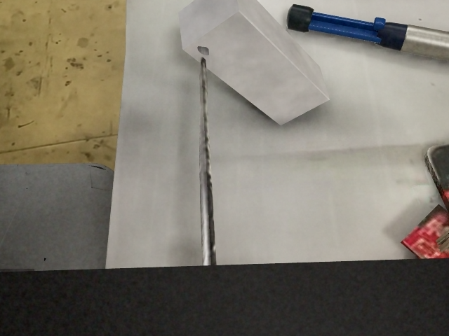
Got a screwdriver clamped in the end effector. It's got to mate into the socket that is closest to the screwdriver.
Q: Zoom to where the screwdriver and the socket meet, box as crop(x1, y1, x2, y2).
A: crop(160, 20, 260, 120)
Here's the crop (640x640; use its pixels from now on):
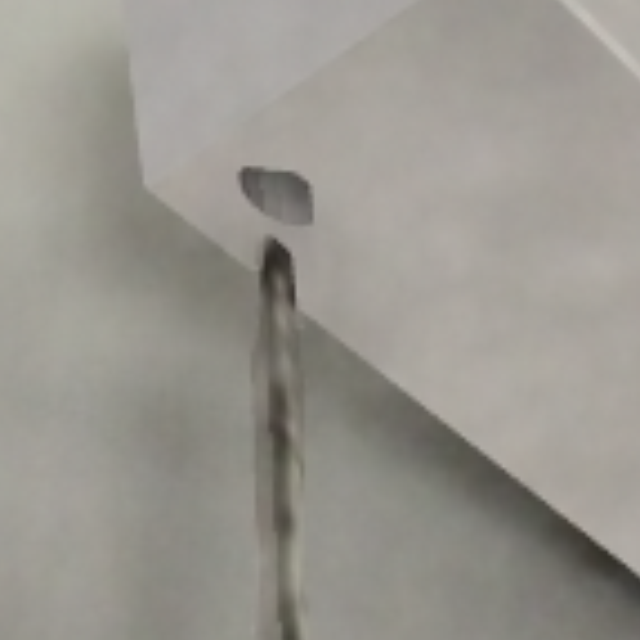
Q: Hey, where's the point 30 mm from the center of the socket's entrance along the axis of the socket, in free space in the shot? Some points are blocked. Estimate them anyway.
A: [327, 509]
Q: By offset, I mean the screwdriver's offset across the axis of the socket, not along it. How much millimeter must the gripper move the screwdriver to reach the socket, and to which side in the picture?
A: 0.8 mm to the right
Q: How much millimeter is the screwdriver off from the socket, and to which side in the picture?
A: 0.8 mm to the left
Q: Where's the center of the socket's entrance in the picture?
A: [280, 194]
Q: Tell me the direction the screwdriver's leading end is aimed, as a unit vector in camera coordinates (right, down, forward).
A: [-0.04, -0.84, 0.54]
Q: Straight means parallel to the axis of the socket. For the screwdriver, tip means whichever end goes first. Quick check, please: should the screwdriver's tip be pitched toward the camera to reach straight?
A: Yes
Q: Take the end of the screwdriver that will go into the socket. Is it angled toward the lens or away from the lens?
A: Away from the lens
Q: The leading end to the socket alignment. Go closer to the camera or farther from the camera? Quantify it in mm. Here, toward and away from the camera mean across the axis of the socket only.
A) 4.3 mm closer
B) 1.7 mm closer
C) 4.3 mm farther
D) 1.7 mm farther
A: A
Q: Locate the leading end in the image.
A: [276, 245]
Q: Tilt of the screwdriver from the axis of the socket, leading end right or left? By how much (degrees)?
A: right, 5 degrees
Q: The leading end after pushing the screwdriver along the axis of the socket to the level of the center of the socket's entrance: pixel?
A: [275, 236]
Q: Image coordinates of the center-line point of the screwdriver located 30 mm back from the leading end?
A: [282, 553]
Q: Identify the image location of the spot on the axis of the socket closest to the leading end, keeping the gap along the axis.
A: [281, 202]
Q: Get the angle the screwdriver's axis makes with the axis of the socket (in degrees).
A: 6 degrees
